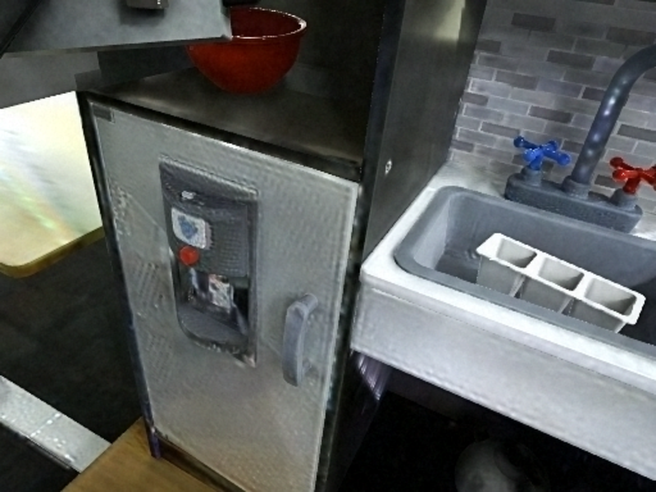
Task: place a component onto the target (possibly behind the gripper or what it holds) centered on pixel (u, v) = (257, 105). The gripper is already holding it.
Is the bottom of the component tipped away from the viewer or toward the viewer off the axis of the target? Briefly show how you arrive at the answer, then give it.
If it were straight, the component would be seen about 76° from end-on
It's seen about 71° from end-on
Its back end leans 76 - 71 = 5° toward the viewer, so its bottom points away from the viewer
Answer: Away

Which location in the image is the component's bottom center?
[245, 84]

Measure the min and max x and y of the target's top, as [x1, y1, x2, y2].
[84, 66, 421, 170]

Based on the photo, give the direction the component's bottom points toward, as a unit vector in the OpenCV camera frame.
[-0.07, 0.78, 0.62]

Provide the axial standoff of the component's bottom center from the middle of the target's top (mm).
19.9

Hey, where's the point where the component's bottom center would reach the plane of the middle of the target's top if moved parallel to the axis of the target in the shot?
[245, 106]

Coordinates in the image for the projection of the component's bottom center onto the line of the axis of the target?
[257, 84]

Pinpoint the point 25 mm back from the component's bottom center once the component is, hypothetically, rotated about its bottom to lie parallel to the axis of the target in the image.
[244, 55]
